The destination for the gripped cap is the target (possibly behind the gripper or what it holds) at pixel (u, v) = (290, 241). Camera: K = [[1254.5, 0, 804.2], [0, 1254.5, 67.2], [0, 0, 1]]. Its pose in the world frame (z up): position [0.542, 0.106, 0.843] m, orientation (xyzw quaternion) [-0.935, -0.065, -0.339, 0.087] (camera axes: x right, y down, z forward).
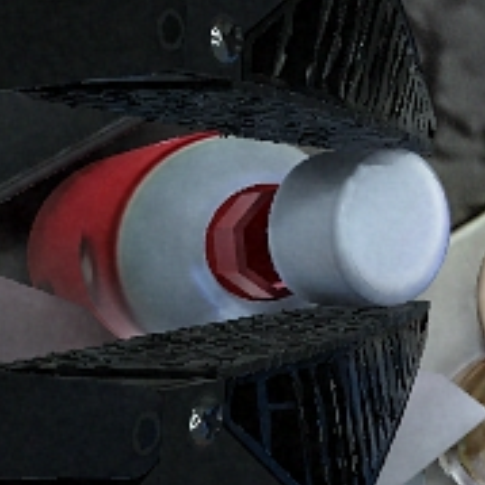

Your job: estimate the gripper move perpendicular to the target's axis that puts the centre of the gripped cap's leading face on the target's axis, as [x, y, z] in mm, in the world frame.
[0.3, -1.7, 0.0]

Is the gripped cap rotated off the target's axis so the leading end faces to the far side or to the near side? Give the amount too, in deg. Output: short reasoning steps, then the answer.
If it were straight, the gripped cap would be seen about 19° from end-on
It's seen about 43° from end-on
Its tail end leans 43 - 19 = 24° to the far side, so its leading end points to the near side
So: Near side, 24 degrees

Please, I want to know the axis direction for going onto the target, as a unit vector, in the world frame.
[0.00, 0.00, -1.00]

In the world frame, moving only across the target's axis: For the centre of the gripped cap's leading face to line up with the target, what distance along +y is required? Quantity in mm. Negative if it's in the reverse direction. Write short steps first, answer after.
Move toward the bottom of the picture ≈ 1.7 mm, along [0.15, -0.99, 0.00]
Move to the far side ≈ 0.0 mm, along [0.99, 0.15, 0.00]
y: 1.7 × -0.99 + 0.0 × 0.15 = -1.7 mm
So: -1.7

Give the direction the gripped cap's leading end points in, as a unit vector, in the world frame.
[-0.40, -0.04, -0.92]
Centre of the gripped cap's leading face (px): (326, 228)
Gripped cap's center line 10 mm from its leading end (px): (376, 226)
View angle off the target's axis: 18 degrees
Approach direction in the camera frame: [-0.64, 0.12, 0.76]
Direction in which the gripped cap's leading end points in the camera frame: [-0.90, 0.07, 0.43]
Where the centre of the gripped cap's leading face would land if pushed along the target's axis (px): (290, 230)
